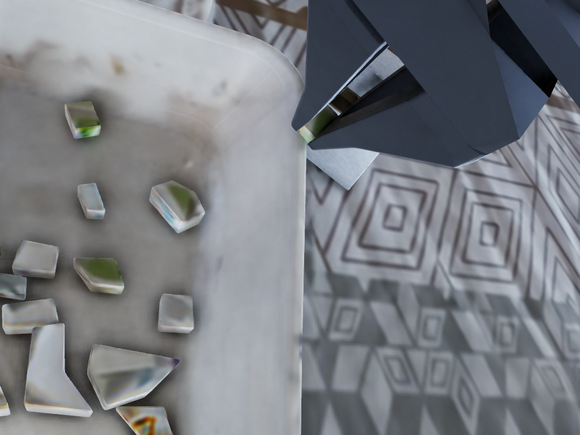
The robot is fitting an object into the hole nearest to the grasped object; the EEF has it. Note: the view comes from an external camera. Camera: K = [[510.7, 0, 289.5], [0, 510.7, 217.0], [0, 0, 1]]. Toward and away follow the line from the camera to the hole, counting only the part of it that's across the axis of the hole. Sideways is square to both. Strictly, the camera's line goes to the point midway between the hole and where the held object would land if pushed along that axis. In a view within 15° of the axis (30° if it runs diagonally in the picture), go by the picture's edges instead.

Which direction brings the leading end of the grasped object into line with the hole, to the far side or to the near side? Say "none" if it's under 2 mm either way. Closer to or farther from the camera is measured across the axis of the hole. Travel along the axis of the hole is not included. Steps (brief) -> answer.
Leading end at x=329, y=113, hole at x=342, y=99
Gap along the axis ≈ 13.8 mm
Pushed straight in, it lands at x=347, y=95
Its miss has a component of 6.0 px to the near side
Scale that way ≈ 2.13 px/mm
Offset = 6.0 / 2.13 = 2.8 mm
Answer: Far side
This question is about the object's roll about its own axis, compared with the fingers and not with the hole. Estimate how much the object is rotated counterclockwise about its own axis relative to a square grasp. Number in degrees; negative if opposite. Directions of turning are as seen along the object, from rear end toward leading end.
+7
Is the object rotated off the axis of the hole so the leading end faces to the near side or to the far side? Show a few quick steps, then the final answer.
Leading end at x=329, y=113
10 mm back along its center line: x=311, y=131
If it were straight, that would be at x=316, y=127
The difference has a component of 7.8 px to the far side
At about 2.1 px/mm, that's 7.8 / 2.1 = 3.7 mm
Its rear end leans asin(3.7 / 10) = 22° that way, so its leading end points to the near side
Answer: Near side
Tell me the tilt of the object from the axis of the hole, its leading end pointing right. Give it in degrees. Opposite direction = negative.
+2
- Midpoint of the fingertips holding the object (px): x=311, y=128
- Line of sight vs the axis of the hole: 39 degrees
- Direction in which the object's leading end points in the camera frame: [0.68, -0.69, 0.27]
